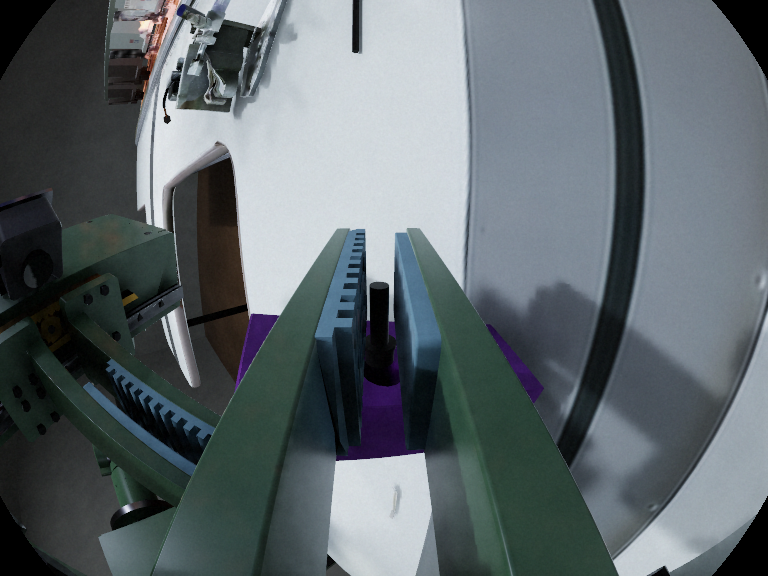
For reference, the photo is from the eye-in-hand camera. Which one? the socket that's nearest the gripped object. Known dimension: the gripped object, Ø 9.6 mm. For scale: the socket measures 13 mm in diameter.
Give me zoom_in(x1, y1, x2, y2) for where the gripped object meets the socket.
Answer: zoom_in(270, 270, 430, 430)
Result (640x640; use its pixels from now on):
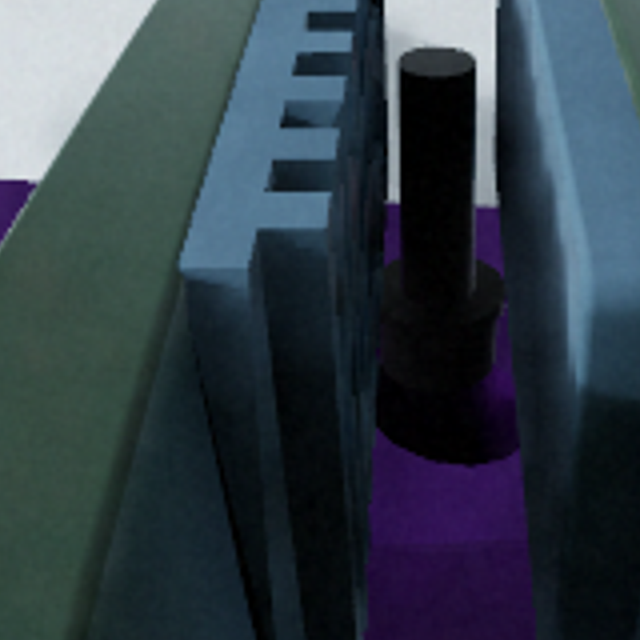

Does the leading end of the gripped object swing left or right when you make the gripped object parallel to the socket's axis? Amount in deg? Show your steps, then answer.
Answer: Leading end at (437, 356)
20 mm back along its center line: (437, 104)
If it were straight, that would be at (501, 116)
The difference has a component of 65.0 px left
At about 15.76 px/mm, that's 65.0 / 15.76 = 4.1 mm
Its rear end leans asin(4.1 / 20) = 12° that way, so its leading end points right
Answer: left, 12°

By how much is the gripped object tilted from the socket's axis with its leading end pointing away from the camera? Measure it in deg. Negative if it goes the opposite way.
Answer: -1

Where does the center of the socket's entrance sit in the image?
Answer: (448, 403)

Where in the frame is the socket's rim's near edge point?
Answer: (433, 462)

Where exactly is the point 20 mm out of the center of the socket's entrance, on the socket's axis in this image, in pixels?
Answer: (511, 178)

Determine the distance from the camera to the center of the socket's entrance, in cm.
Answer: 9.0 cm

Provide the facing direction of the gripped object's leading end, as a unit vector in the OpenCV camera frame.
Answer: [-0.01, 0.92, 0.40]

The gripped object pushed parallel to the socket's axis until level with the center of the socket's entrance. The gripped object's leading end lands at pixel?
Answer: (426, 399)

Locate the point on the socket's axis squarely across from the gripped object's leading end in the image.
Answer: (461, 361)

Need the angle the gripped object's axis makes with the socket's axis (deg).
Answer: 12°
